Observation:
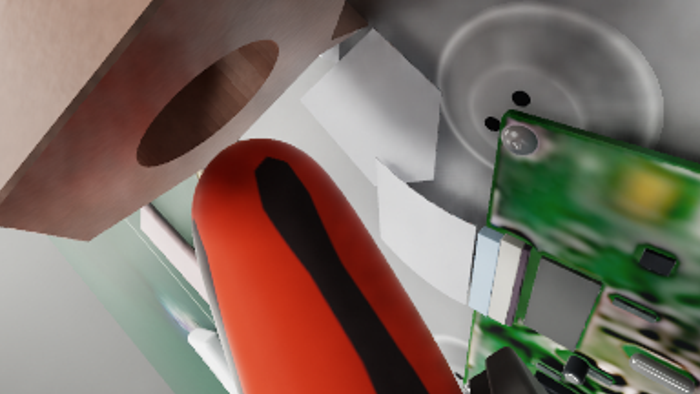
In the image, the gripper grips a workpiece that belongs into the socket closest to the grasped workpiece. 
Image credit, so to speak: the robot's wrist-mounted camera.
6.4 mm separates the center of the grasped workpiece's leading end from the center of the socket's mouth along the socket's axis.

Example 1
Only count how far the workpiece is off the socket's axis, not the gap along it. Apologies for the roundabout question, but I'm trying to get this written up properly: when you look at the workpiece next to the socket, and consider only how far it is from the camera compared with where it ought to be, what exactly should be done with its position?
Move it closer to the camera

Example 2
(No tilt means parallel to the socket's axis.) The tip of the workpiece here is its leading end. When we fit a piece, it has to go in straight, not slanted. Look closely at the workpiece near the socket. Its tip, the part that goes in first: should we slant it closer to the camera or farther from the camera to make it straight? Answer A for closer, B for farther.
A

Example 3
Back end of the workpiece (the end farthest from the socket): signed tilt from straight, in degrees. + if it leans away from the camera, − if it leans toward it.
-26.8°

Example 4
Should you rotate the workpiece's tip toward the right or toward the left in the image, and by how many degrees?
Toward the left, 13.0°

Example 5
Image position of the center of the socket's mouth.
[212, 106]

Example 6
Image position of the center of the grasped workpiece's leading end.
[240, 160]

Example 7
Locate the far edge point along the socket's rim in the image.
[226, 123]

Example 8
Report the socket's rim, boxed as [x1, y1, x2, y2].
[136, 39, 278, 166]

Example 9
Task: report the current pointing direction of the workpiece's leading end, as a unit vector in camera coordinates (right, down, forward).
[-0.41, -0.71, 0.56]

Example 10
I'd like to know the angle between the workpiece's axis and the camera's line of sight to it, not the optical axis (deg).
54.4 degrees

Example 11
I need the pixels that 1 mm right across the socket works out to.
6.7

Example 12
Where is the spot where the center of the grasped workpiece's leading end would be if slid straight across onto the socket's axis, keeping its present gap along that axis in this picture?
[240, 137]

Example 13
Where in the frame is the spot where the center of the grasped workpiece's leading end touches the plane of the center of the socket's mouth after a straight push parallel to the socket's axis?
[217, 133]
